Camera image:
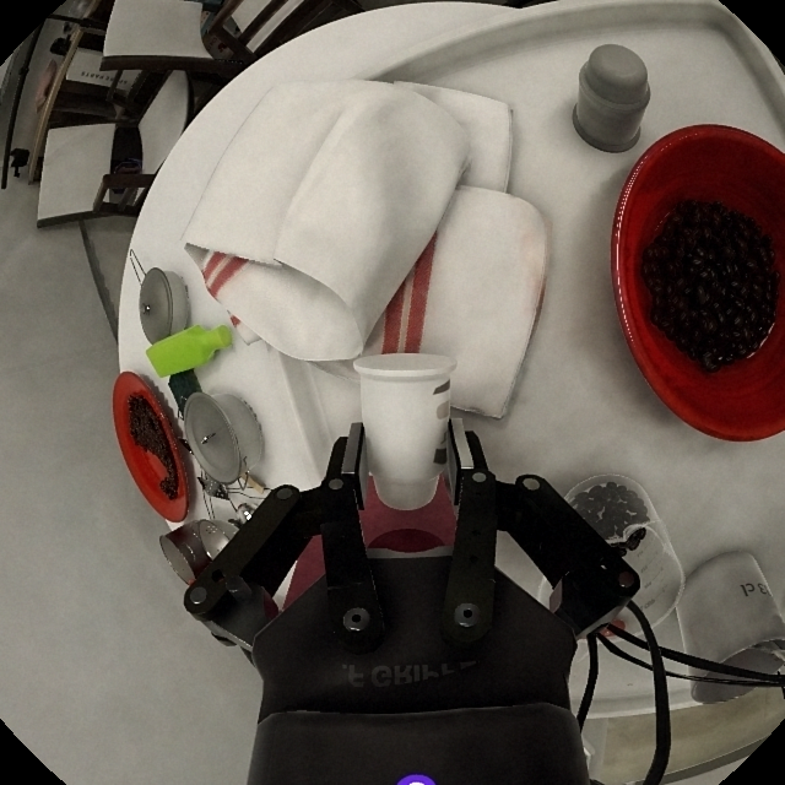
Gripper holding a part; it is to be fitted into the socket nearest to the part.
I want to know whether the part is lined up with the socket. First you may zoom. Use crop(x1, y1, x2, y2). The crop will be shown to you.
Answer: crop(260, 350, 590, 680)
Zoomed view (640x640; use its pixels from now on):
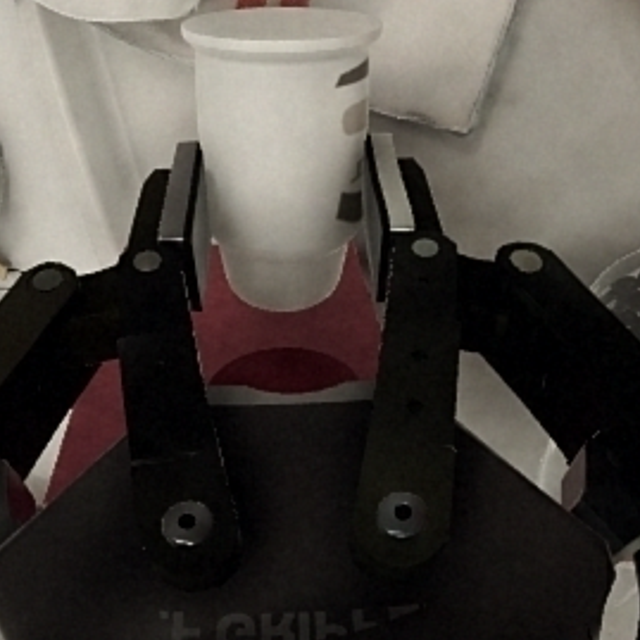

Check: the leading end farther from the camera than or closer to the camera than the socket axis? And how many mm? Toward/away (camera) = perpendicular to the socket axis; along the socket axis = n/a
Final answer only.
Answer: 10.5 mm farther

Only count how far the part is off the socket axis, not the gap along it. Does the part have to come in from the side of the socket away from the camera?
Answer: Yes

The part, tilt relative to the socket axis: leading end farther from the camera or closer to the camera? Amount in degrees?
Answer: 0°

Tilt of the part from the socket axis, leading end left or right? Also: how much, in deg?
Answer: 1° left

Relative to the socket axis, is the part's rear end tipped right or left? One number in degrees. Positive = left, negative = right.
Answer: -1
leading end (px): (283, 291)
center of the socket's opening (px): (283, 393)
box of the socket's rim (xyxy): [204, 347, 363, 447]
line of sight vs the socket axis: 49°
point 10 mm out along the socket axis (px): (283, 364)
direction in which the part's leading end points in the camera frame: [0.02, 0.97, 0.25]
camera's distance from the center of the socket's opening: 18.9 cm
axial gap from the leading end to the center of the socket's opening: 26.6 mm
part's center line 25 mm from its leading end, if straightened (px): (280, 205)
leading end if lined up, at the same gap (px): (281, 313)
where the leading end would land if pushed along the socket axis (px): (286, 369)
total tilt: 1°
